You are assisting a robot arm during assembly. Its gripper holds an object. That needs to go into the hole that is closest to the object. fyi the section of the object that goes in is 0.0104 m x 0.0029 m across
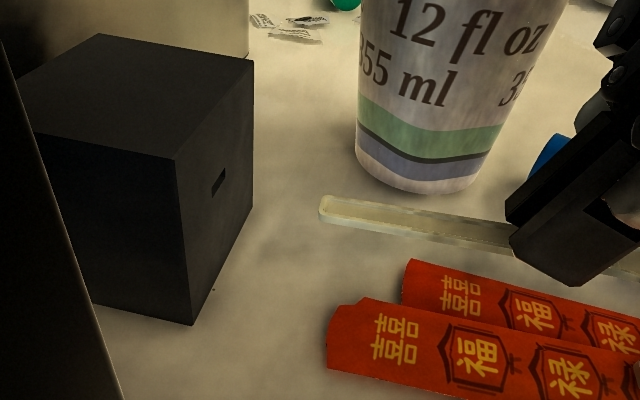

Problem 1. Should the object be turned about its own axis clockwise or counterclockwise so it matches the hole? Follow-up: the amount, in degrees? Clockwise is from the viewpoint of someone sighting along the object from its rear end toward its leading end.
2° clockwise

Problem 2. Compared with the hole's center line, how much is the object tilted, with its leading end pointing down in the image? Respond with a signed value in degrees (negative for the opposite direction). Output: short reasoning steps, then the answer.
Leading end at [319, 207]
50 mm back along its center line: [491, 236]
If it were straight, that would be at [490, 242]
The difference has a component of 5.7 px up in the image
At about 3.49 px/mm, that's 5.7 / 3.49 = 1.6 mm
Its rear end leans asin(1.6 / 50) = 2° that way, so its leading end points down in the image
Final answer: 2

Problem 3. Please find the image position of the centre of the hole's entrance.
[218, 182]

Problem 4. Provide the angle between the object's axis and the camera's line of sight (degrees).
86

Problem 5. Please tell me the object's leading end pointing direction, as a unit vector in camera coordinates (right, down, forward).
[-0.98, -0.17, 0.08]

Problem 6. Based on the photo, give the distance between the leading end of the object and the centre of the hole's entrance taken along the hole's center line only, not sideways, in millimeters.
31.9

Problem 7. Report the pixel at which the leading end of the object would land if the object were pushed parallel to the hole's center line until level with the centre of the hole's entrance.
[216, 186]
